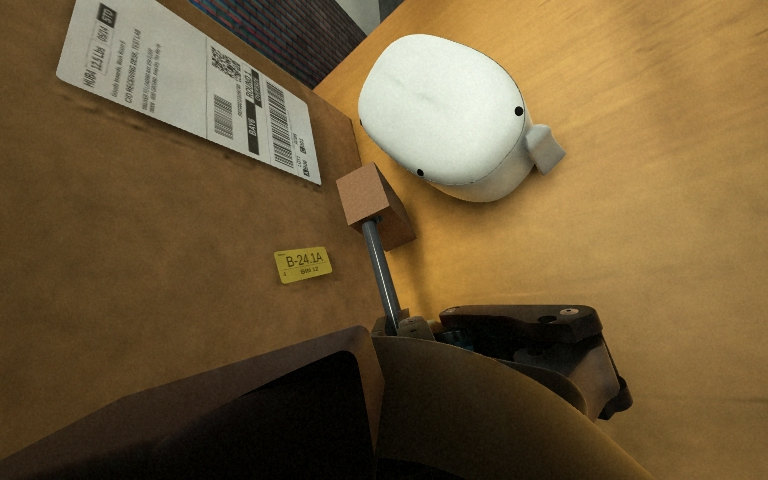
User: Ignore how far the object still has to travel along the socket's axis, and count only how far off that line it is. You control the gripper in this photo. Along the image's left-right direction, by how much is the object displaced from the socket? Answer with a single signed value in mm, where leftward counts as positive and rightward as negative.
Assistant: +6 mm
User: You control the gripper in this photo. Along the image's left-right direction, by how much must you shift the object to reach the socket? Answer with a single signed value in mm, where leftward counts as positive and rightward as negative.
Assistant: -6 mm
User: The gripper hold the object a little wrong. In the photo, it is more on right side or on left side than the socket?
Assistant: Left side
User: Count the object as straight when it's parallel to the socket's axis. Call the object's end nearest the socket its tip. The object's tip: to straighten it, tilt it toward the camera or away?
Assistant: Toward, by 4°.
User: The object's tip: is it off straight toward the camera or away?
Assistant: Away, by 4°.
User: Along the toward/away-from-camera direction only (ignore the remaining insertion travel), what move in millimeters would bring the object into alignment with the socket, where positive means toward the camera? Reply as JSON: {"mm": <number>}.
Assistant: {"mm": -3}
